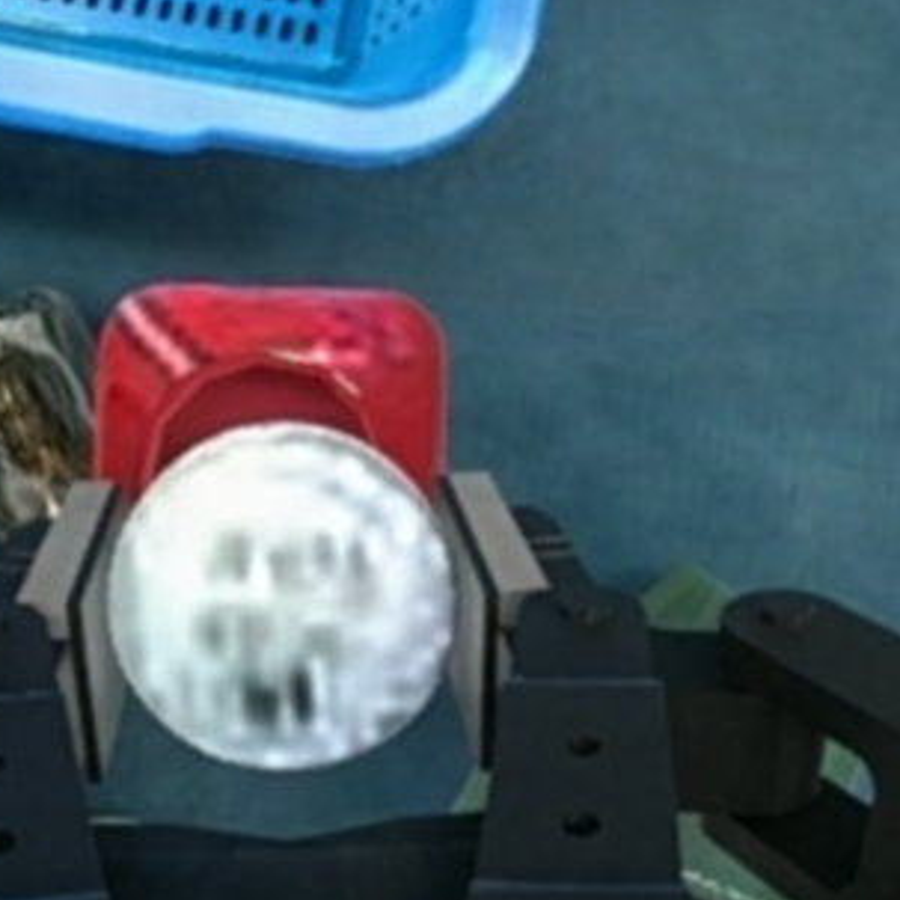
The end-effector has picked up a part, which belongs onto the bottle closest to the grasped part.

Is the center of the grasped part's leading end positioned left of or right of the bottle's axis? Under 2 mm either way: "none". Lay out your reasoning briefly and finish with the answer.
Leading end at [284, 581], bottle at [262, 482]
Gap along the axis ≈ 5.6 mm
Pushed straight on, it lands at [285, 574]
Its miss has a component of 22.5 px right
Scale that way ≈ 7.84 px/mm
Offset = 22.5 / 7.84 = 2.9 mm
Final answer: right
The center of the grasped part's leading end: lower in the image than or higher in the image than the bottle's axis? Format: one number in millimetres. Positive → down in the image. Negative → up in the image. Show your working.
Leading end at [284, 581], bottle at [262, 482]
Gap along the axis ≈ 5.6 mm
Pushed straight on, it lands at [285, 574]
Its miss has a component of 92.0 px down in the image
Scale that way ≈ 7.62 px/mm
Offset = 92.0 / 7.62 = 12.1 mm
Final answer: 12.1
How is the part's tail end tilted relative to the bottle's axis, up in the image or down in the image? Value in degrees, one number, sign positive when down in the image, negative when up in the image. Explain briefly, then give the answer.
Leading end at [284, 581]
10 mm back along its center line: [284, 597]
If it were straight, that would be at [283, 596]
The difference has a component of 1.7 px down in the image
At about 8.35 px/mm, that's 1.7 / 8.35 = 0.2 mm
Its tail end leans asin(0.2 / 10) = 1° that way, so its leading end points up in the image
Final answer: 1
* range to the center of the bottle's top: 15.1 cm
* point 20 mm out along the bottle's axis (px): [257, 497]
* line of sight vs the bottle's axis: 5 degrees
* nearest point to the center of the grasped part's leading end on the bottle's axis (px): [261, 486]
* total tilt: 1 degree
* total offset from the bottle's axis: 12.4 mm
